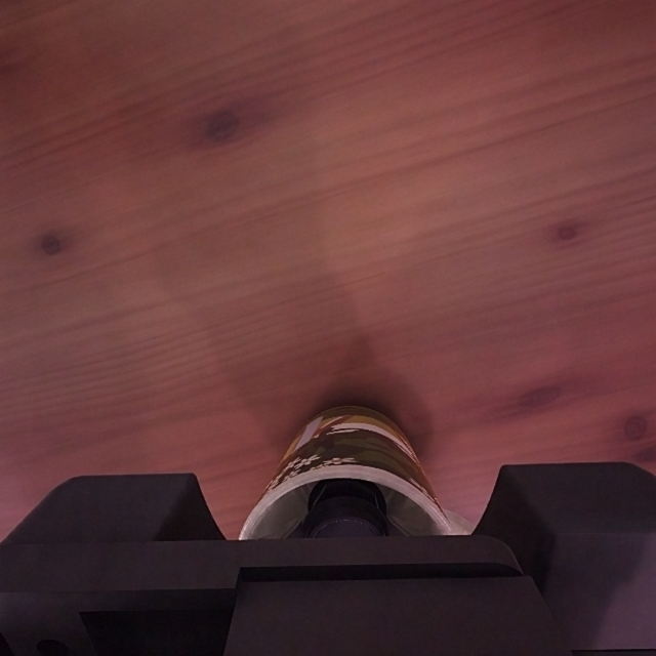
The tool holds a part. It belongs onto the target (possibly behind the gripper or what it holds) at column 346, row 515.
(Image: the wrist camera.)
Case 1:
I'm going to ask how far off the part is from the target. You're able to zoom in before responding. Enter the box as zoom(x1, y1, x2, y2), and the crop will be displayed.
zoom(270, 440, 430, 600)
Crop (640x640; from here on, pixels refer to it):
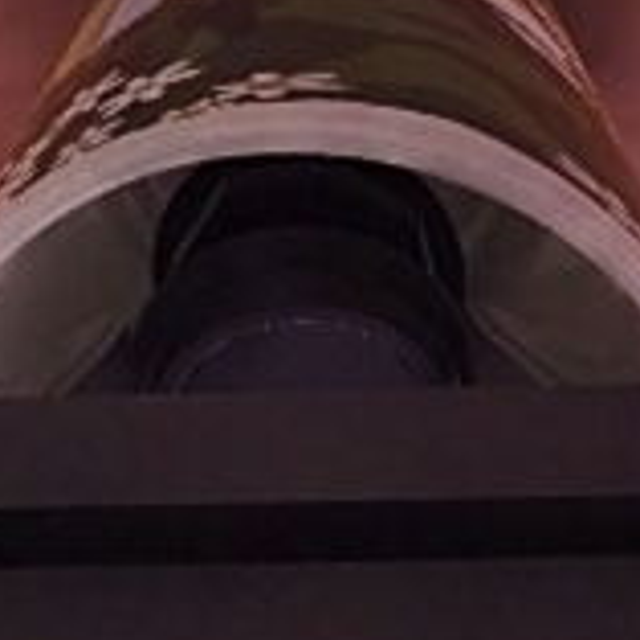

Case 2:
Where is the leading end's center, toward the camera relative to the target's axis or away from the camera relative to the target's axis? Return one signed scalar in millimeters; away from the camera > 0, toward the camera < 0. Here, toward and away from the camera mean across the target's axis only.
1.0

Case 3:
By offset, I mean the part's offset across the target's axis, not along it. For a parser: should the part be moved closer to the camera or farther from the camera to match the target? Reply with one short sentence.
It should be moved closer to the camera.

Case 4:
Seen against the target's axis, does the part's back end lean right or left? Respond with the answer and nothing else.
right

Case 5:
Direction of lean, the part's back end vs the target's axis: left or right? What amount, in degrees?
right, 5°

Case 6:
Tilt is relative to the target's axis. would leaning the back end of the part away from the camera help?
no

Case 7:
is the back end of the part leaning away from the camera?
yes

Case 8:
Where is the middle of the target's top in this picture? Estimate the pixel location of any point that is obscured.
[304, 302]

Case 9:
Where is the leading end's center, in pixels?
[299, 369]

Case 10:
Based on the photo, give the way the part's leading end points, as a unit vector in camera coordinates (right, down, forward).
[0.01, -0.27, 0.96]

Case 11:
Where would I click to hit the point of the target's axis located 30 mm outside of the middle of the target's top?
[293, 528]

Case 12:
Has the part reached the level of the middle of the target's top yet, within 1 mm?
no

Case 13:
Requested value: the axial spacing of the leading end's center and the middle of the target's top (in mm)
9.1 mm

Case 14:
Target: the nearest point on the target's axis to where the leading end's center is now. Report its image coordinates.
[302, 360]

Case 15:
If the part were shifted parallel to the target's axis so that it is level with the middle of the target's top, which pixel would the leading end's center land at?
[302, 310]
